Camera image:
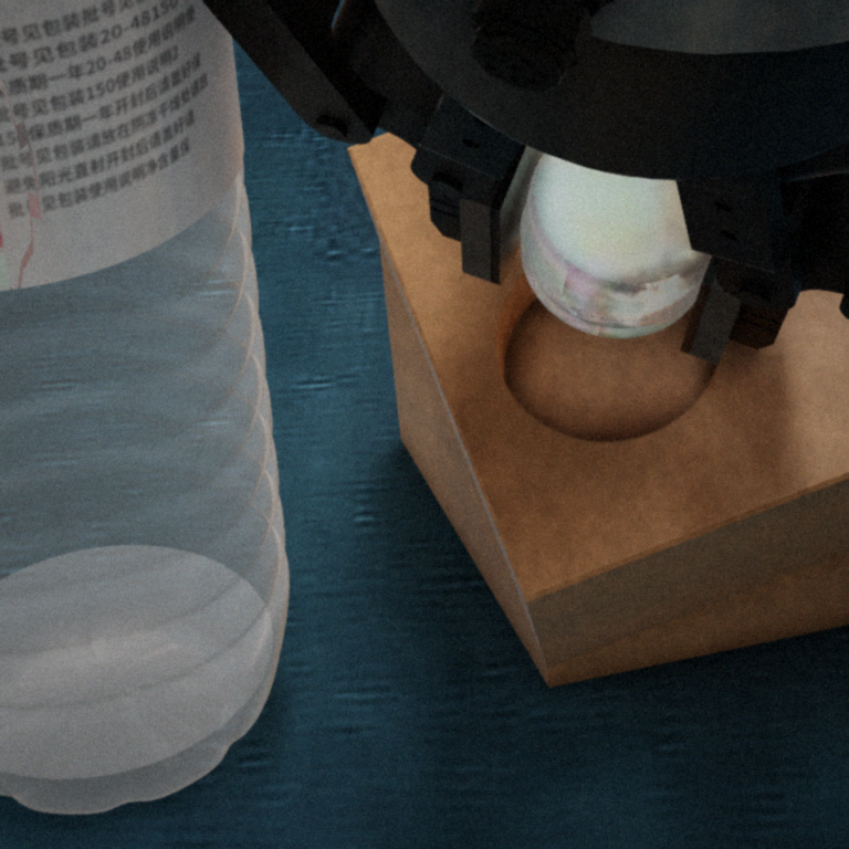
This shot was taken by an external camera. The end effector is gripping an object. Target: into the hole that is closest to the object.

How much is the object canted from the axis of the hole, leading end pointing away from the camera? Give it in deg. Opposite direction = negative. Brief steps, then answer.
Leading end at (614, 252)
10 mm back along its center line: (621, 223)
If it were straight, that would be at (609, 223)
The difference has a component of 2.4 px toward the camera
At about 5.49 px/mm, that's 2.4 / 5.49 = 0.4 mm
Its rear end leans asin(0.4 / 10) = 2° that way, so its leading end points away from the camera
Final answer: 2
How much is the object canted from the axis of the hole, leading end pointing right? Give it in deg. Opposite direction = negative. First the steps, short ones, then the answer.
Leading end at (614, 252)
10 mm back along its center line: (621, 223)
If it were straight, that would be at (609, 223)
The difference has a component of 11.7 px right
At about 6.28 px/mm, that's 11.7 / 6.28 = 1.9 mm
Its rear end leans asin(1.9 / 10) = 11° that way, so its leading end points left
Final answer: -11
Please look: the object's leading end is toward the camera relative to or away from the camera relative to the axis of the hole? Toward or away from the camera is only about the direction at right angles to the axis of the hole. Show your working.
Leading end at (614, 252), hole at (607, 337)
Gap along the axis ≈ 13.8 mm
Pushed straight in, it lands at (620, 290)
Its miss has a component of 43.5 px away from the camera
Scale that way ≈ 5.3 px/mm
Offset = 43.5 / 5.3 = 8.2 mm
Final answer: away
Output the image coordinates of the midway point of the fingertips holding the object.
(614, 253)
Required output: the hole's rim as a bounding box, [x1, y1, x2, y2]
[496, 236, 720, 441]
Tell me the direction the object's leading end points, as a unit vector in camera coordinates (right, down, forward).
[-0.04, 0.39, 0.92]
